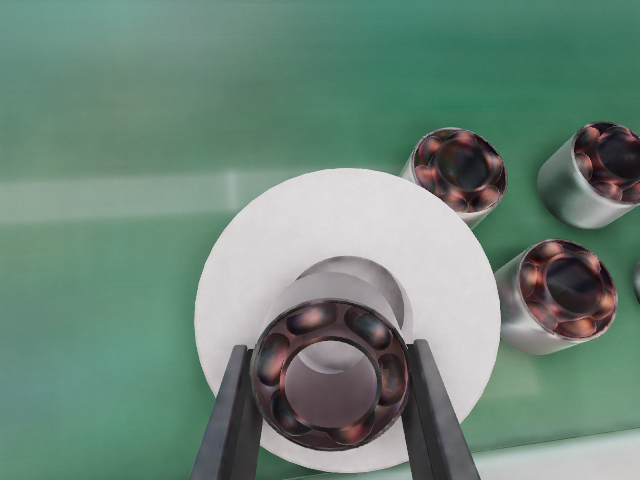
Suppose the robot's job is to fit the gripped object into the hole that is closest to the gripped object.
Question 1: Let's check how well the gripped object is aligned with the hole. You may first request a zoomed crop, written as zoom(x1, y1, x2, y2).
zoom(190, 190, 480, 480)
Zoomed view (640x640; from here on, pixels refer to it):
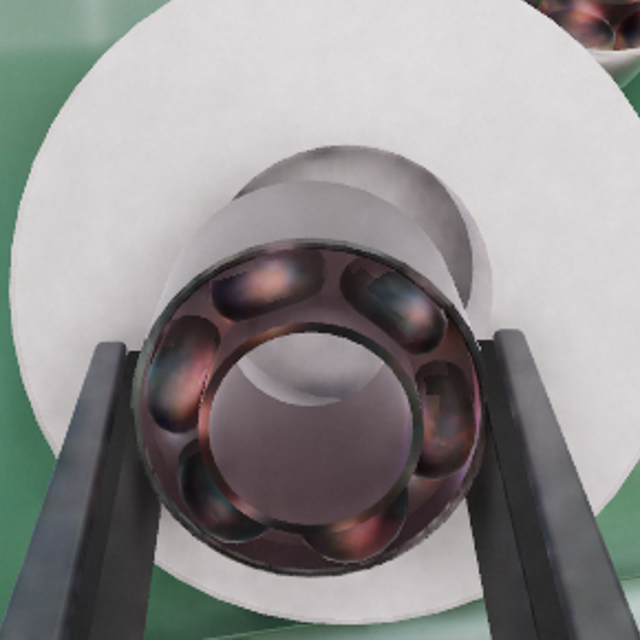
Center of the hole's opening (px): (346, 291)
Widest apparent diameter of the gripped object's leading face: 298 px
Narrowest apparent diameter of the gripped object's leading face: 282 px
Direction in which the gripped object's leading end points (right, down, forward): [0.02, -0.16, 0.99]
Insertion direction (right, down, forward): [0.02, -0.02, 1.00]
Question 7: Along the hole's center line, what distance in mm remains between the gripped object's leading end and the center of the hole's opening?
Can't tell exactly when looking along the axis: roughly 0 to 19 mm. A side view would help.
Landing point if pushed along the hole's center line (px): (309, 317)
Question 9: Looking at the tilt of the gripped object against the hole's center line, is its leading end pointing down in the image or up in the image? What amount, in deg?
Up, 8 degrees
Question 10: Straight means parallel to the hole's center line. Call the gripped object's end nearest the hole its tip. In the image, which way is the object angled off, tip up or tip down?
Tip up
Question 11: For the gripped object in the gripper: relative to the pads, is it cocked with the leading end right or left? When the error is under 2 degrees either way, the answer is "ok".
ok
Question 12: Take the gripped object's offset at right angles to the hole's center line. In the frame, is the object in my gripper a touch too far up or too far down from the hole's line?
down
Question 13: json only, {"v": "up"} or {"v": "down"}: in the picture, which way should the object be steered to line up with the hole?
{"v": "up"}
